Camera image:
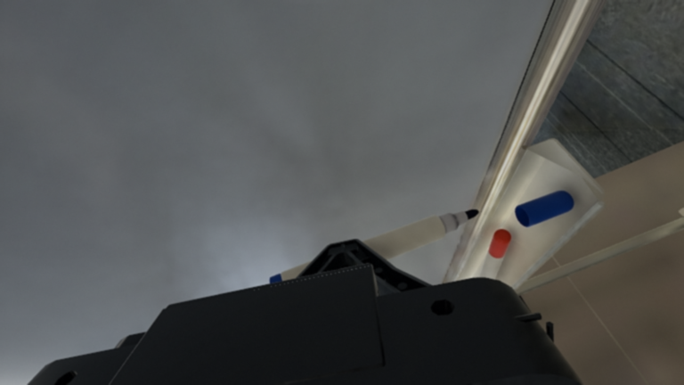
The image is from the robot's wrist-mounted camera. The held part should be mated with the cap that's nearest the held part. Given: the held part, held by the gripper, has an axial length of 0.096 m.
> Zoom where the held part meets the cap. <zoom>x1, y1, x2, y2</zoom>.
<zoom>400, 110, 570, 280</zoom>
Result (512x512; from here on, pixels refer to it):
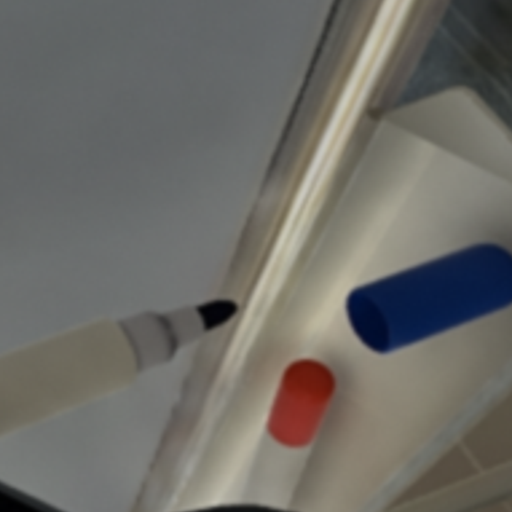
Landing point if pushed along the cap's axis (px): [347, 260]

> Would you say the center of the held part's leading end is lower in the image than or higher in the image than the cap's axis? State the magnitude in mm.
9.5 mm higher

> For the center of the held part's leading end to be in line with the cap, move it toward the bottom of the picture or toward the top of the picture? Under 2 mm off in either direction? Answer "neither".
Down

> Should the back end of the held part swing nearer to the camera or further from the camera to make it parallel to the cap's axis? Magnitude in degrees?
6.2° further

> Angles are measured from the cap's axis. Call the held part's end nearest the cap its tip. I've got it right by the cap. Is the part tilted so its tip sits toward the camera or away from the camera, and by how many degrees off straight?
Tip away from the camera, 6.2°
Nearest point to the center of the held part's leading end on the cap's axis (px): [257, 367]
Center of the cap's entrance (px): [368, 321]
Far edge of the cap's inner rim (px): [354, 326]
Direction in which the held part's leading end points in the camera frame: [0.93, -0.32, 0.17]
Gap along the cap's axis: 18.8 mm
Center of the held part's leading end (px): [236, 305]

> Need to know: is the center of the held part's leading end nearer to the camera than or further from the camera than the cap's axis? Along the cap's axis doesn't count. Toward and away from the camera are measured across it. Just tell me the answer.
Nearer

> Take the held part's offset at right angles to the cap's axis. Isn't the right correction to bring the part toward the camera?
No
